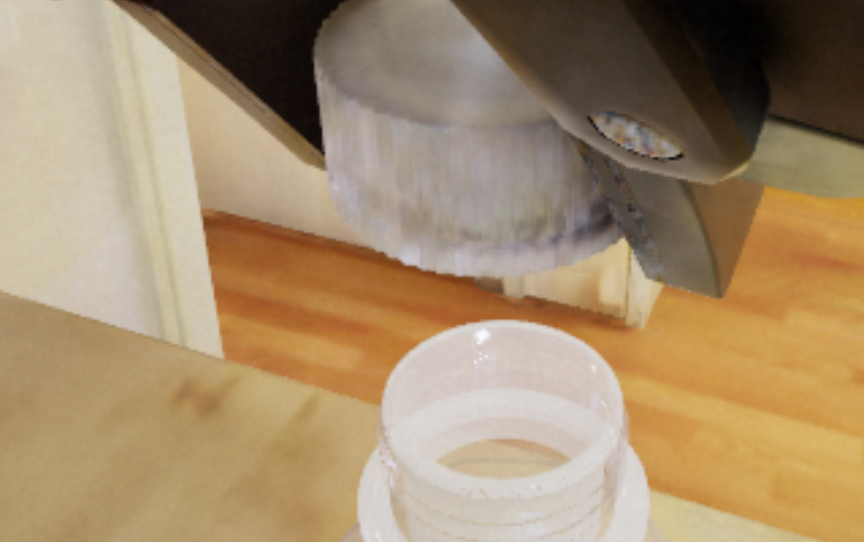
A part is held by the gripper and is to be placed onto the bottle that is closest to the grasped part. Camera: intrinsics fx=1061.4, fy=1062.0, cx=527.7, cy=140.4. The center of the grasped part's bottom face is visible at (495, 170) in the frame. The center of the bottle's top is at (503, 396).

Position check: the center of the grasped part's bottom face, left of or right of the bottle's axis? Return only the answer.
Left

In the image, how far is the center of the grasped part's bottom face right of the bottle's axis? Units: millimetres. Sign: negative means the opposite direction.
-1

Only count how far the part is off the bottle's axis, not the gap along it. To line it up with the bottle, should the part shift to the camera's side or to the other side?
the camera's side

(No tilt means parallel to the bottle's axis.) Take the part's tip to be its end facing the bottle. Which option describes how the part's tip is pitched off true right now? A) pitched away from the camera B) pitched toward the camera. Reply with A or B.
A

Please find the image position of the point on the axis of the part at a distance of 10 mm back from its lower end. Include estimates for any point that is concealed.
(492, 77)

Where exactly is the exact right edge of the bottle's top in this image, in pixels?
(624, 395)

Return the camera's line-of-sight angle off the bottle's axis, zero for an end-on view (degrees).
47

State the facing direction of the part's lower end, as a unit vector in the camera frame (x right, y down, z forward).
[0.01, 0.82, 0.57]

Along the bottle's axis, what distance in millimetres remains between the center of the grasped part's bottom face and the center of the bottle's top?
27 mm

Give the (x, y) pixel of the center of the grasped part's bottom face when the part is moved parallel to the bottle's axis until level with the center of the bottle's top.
(496, 390)
